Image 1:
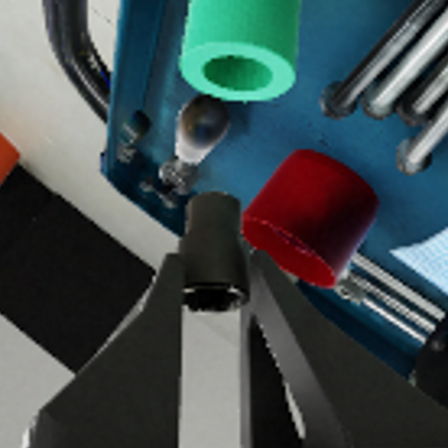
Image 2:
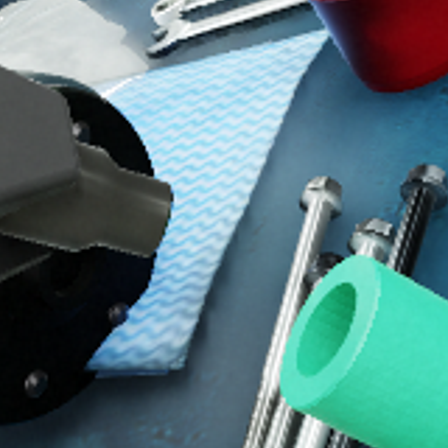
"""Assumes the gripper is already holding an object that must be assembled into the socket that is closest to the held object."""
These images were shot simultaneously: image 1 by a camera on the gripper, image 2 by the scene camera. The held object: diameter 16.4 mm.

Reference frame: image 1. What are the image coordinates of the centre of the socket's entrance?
(237, 74)

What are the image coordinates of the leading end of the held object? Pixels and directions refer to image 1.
(214, 204)

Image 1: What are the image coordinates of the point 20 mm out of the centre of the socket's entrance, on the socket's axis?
(228, 146)

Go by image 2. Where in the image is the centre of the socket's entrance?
(325, 328)

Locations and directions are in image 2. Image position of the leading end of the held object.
(160, 220)

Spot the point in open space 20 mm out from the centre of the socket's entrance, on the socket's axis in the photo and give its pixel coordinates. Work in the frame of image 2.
(226, 276)

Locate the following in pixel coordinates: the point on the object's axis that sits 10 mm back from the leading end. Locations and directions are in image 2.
(100, 203)

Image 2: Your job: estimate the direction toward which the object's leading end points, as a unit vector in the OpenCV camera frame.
[0.89, 0.26, 0.37]

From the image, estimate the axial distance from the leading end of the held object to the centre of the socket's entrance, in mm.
34.0

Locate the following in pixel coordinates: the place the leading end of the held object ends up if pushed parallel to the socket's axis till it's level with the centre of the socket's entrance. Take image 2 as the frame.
(332, 312)

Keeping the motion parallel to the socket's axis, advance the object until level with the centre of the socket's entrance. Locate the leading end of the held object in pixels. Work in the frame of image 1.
(230, 78)

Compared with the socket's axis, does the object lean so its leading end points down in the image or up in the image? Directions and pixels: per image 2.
Up

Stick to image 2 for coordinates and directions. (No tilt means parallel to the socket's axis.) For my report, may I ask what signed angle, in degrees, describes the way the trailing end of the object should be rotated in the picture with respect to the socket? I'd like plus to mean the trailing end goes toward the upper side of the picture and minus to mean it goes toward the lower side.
+12°

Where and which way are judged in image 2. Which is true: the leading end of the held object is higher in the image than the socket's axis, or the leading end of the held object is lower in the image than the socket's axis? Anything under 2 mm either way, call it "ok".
Higher

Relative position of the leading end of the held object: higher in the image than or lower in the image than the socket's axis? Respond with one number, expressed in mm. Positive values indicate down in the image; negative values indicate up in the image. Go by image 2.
-3.0

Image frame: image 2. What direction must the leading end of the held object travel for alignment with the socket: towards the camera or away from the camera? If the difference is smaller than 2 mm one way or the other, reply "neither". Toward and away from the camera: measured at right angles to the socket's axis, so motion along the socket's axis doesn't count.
neither
